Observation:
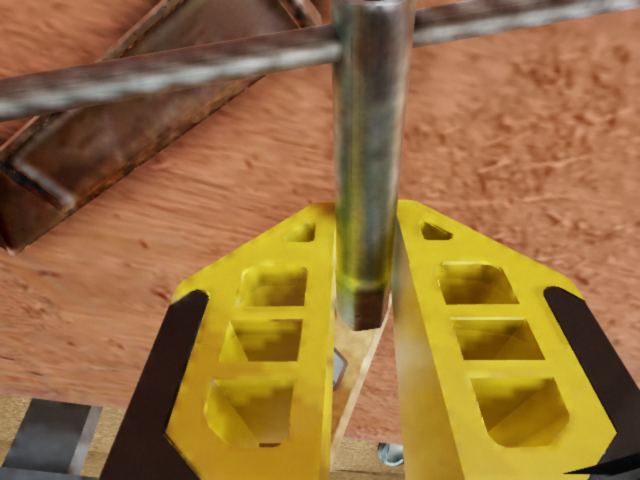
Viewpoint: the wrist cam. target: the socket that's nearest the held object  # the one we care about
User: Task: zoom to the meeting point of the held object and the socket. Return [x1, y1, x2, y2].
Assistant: [120, 110, 460, 450]
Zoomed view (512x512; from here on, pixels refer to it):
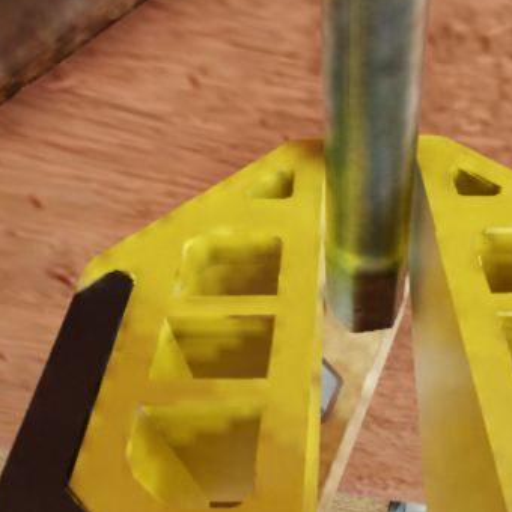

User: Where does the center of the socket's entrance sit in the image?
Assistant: [291, 385]

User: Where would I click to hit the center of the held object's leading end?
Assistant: [365, 303]

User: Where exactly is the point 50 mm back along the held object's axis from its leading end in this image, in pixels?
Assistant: [374, 32]

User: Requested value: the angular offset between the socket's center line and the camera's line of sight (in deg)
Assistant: 32°

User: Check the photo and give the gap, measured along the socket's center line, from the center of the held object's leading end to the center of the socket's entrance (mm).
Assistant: 26.0 mm

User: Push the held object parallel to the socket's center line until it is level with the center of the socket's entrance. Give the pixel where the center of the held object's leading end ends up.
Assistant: [350, 392]

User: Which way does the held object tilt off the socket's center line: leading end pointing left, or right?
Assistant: right

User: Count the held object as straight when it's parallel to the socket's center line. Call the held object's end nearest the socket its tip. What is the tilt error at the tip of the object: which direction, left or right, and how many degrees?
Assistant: Right, 4°

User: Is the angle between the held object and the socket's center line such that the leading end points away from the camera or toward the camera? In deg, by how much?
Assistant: away, 2°

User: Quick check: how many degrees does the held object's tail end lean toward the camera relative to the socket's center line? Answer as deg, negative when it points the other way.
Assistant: 2

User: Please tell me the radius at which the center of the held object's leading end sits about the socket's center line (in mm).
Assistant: 10.6 mm
